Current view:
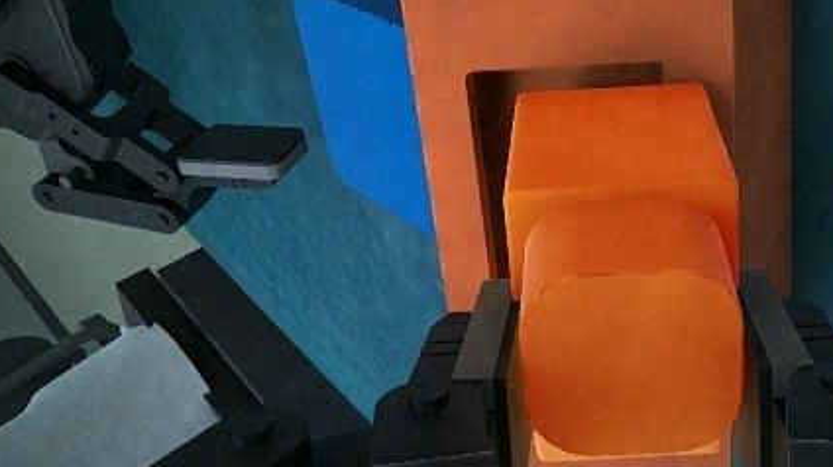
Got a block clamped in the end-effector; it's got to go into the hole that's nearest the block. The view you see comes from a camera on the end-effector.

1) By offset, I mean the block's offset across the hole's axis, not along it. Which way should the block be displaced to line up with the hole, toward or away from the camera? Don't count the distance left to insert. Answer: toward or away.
toward
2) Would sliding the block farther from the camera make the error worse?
Yes
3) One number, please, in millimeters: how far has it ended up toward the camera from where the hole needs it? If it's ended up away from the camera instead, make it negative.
-2 mm
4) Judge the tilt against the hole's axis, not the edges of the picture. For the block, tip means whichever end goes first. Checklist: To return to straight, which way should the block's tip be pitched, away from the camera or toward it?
The tip should be pitched 4° toward the camera.
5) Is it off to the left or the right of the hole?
right
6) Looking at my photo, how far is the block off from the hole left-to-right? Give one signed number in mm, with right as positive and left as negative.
+7 mm
